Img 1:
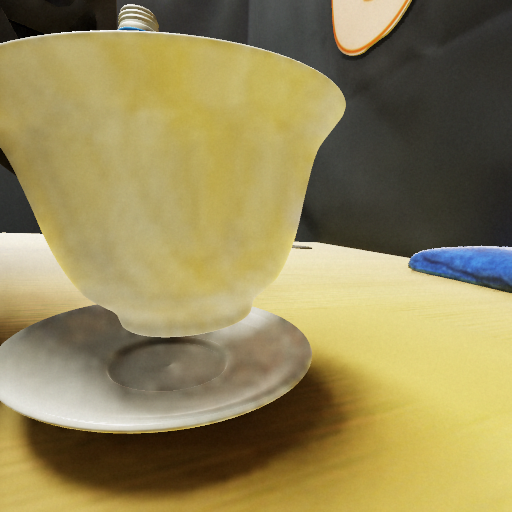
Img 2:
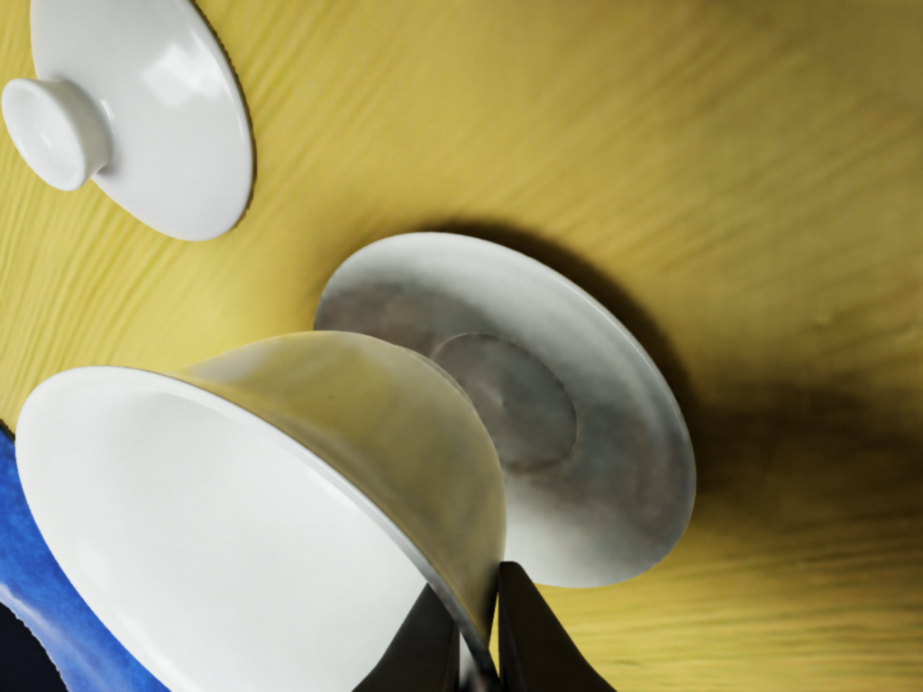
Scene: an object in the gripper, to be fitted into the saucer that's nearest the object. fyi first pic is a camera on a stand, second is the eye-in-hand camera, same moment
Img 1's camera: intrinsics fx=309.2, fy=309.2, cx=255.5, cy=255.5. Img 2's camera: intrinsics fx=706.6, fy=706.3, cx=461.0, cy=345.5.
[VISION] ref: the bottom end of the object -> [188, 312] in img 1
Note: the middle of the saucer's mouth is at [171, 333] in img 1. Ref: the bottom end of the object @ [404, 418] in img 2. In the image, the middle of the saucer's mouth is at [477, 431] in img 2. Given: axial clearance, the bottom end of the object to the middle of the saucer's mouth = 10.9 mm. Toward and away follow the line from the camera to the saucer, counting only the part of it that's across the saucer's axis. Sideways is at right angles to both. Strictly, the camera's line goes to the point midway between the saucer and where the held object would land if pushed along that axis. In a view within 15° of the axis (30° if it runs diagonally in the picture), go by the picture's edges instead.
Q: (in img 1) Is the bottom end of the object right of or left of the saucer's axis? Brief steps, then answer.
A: Leading end at [188, 312], saucer at [171, 333]
Gap along the axis ≈ 10.9 mm
Pushed straight in, it lands at [187, 348]
Its miss has a component of 16.3 px right
Scale that way ≈ 3.3 px/mm
Offset = 16.3 / 3.3 = 4.9 mm
=> right
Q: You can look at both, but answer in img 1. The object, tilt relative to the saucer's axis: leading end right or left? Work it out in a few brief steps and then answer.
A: Leading end at [188, 312]
50 mm back along its center line: [175, 133]
If it were straight, that would be at [195, 134]
The difference has a component of 20.1 px left
At about 3.82 px/mm, that's 20.1 / 3.82 = 5.3 mm
Its tail end leans asin(5.3 / 50) = 6° that way, so its leading end points right
=> right
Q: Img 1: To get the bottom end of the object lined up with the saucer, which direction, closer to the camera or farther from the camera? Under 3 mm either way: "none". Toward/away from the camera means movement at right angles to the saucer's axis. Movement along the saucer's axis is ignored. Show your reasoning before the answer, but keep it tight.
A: Img 1: leading end at [188, 312], saucer at [171, 333]
Img 2: leading end at [404, 418], saucer at [477, 431]
Let g be the gap along the axis, d the offset away from img 1's camera, and s the offset to the right in img 1
s ≈ 4.9 mm
In img 1 it looks 5.6 mm out along the axis: 0.93 g + 0.36 d - 0.01 s = 5.6
In img 2 it looks -13.3 mm across the axis (right is positive): 0.89 d - 0.46 s = -13.3
Solving: g = 10.9 mm, d = -12.4 mm
=> farther
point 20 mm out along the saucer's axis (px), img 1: [173, 273]
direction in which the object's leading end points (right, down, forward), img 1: [0.04, 0.99, 0.14]
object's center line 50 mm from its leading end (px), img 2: [244, 606]
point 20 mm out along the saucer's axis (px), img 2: [427, 492]
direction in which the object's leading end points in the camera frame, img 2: [0.42, -0.50, 0.76]
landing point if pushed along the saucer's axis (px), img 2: [432, 389]
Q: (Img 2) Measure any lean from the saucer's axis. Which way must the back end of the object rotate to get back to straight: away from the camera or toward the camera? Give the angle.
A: Away from the camera, 5°
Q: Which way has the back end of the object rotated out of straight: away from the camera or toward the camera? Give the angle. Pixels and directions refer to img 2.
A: Toward the camera, 5°
